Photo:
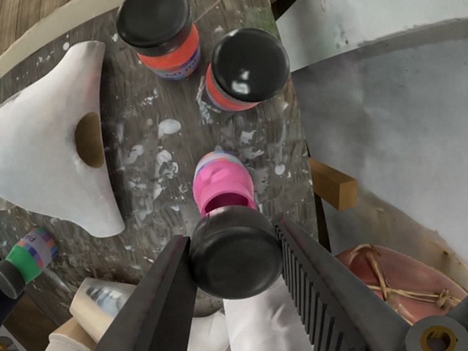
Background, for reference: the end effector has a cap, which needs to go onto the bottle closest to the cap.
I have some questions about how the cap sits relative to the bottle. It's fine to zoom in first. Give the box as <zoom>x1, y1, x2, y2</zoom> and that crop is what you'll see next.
<zoom>190, 150, 350, 310</zoom>
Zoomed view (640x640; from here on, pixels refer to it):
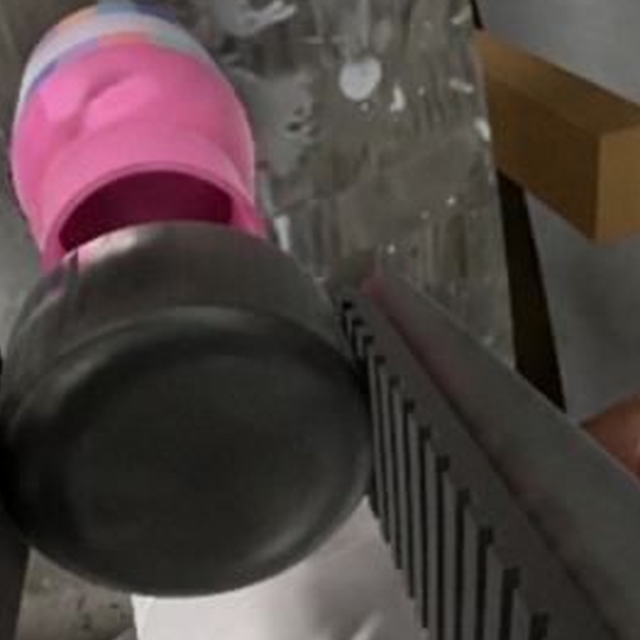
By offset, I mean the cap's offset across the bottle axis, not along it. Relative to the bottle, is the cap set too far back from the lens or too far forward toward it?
Too far back from the lens, 3.0 mm.
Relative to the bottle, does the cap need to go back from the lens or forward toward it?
Forward toward the lens, 3.0 mm.
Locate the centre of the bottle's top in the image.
(156, 268)
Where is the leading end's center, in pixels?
(175, 371)
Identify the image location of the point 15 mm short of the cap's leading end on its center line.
(186, 462)
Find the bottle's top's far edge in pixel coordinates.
(177, 362)
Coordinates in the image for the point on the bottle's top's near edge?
(133, 162)
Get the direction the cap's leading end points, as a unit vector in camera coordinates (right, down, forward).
[-0.07, -0.28, 0.96]
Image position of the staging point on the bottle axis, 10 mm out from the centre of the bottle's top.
(165, 307)
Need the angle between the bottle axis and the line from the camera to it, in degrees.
27°
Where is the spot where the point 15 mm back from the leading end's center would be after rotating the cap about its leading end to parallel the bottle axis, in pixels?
(194, 460)
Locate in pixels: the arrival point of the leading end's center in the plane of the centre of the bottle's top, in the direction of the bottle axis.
(157, 290)
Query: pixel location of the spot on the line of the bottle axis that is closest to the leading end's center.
(174, 347)
